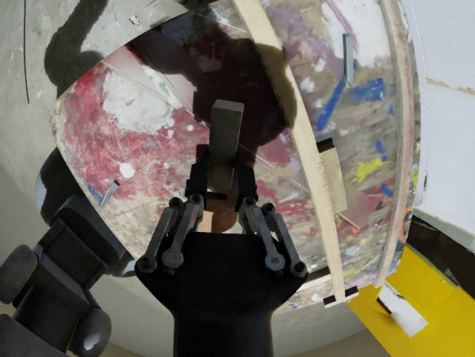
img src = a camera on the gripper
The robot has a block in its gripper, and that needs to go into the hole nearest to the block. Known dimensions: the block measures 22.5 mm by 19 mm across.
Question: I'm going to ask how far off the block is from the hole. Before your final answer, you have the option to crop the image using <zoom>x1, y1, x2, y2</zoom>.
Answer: <zoom>150, 120, 260, 230</zoom>
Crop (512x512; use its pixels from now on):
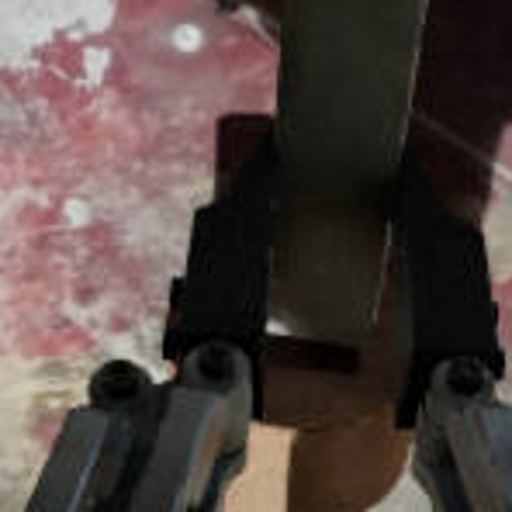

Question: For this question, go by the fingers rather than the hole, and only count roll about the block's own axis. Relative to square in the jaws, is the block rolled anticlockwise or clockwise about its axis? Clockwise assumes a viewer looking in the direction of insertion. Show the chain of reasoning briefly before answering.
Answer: Across its leading end, its midline runs from [271, 301] to [375, 319]
Square in the fingers, that would run from [270, 307] to [376, 314]
So it's rolled about 9° clockwise
Answer: clockwise

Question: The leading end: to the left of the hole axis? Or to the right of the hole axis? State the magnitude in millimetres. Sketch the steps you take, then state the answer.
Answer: Leading end at [323, 310], hole at [297, 328]
Gap along the axis ≈ 6.4 mm
Pushed straight in, it lands at [321, 332]
Its miss has a component of 24.1 px to the right
Scale that way ≈ 4.63 px/mm
Offset = 24.1 / 4.63 = 5.2 mm
Answer: right, 5.2 mm

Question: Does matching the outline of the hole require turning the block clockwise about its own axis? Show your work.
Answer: Across its leading end, its midline runs from [271, 301] to [375, 319]
Matched to the hole, that would run from [270, 305] to [376, 316]
So it's rolled about 6° clockwise
Answer: no
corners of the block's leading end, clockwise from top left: [280, 273], [381, 291], [369, 350], [261, 331]
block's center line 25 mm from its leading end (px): [333, 216]
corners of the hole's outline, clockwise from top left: [242, 286], [362, 297], [358, 374], [228, 361]
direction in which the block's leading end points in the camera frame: [-0.13, 0.76, 0.64]
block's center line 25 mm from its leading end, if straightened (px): [331, 217]
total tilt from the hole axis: 1 degree
